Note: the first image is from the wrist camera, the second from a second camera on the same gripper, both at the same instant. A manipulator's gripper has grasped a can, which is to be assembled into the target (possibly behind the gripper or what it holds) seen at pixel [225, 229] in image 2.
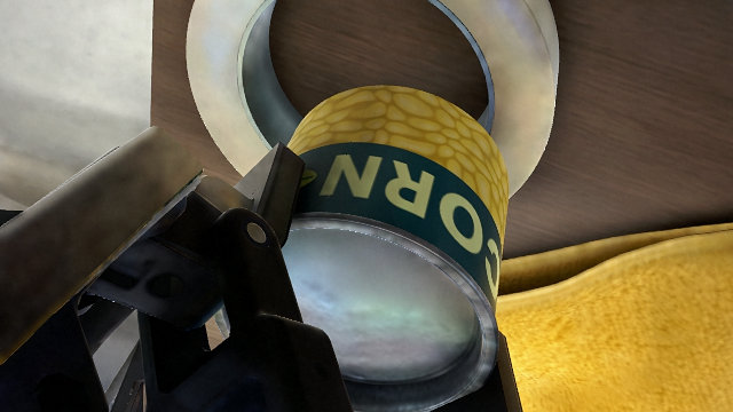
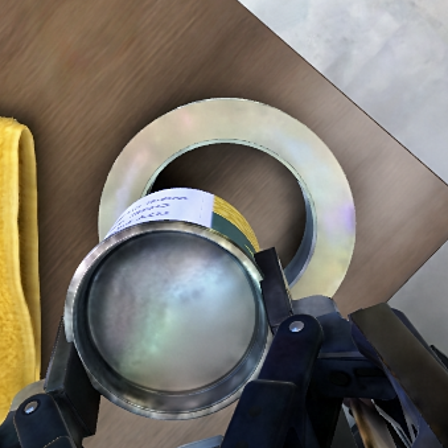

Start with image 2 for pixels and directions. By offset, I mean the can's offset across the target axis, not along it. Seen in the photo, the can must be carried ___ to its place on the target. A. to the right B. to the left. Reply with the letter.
A
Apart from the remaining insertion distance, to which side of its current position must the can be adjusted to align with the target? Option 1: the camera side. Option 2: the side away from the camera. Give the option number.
1
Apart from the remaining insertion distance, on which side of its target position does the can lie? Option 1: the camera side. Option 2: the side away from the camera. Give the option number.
2
